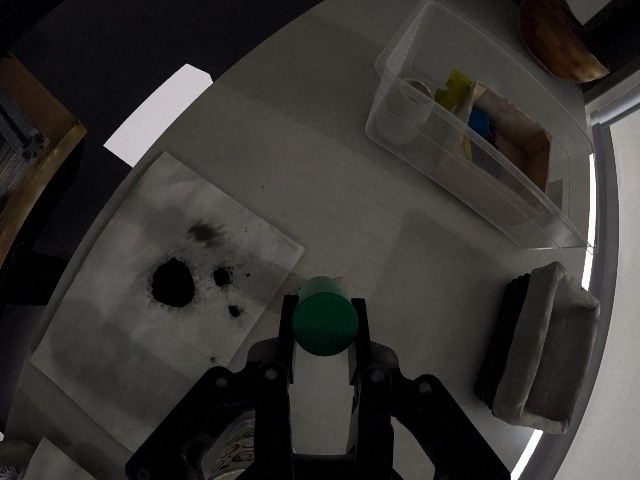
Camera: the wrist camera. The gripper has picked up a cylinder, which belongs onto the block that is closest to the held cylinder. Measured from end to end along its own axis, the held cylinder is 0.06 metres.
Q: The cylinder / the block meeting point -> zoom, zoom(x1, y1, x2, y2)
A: zoom(250, 210, 400, 360)
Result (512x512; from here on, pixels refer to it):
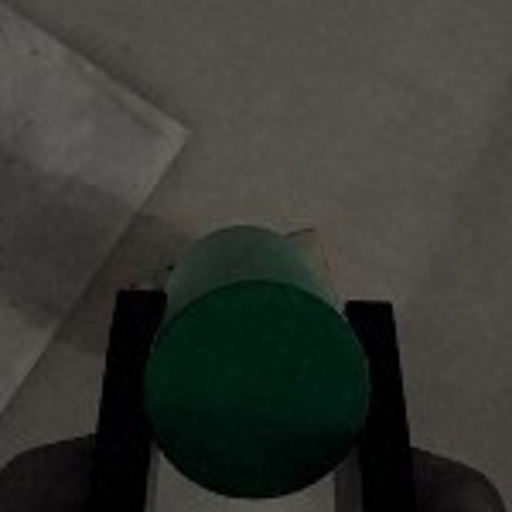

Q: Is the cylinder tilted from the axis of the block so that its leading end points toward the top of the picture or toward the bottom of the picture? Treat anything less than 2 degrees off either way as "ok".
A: Up

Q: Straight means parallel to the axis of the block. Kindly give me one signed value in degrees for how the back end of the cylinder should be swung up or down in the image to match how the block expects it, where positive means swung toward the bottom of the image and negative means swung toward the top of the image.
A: -12°

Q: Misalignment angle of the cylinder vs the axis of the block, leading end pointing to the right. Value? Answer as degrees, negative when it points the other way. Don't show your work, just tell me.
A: 10

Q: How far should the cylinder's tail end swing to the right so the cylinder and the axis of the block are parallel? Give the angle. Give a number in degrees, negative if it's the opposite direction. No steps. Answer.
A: 10

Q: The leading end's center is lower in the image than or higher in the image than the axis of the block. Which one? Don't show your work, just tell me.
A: Higher

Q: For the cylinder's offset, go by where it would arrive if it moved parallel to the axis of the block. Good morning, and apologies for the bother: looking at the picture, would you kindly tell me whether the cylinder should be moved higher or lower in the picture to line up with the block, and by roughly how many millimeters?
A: Lower, by 3.4 mm

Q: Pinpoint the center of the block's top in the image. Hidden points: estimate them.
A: [264, 321]

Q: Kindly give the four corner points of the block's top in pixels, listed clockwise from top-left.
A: [167, 264], [317, 225], [357, 373], [208, 418]

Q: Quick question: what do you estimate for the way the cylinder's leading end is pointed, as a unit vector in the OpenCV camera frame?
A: [-0.03, -0.01, 1.00]

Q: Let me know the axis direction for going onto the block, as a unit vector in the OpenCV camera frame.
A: [-0.21, 0.20, 0.96]

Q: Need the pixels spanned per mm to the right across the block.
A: 5.1

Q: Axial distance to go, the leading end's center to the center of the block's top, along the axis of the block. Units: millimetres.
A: Unclear when looking along the axis: roughly 0 to 16 mm. A look from the side would settle it.

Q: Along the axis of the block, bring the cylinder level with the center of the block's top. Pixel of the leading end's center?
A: [236, 303]

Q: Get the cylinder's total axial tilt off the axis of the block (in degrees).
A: 16 degrees
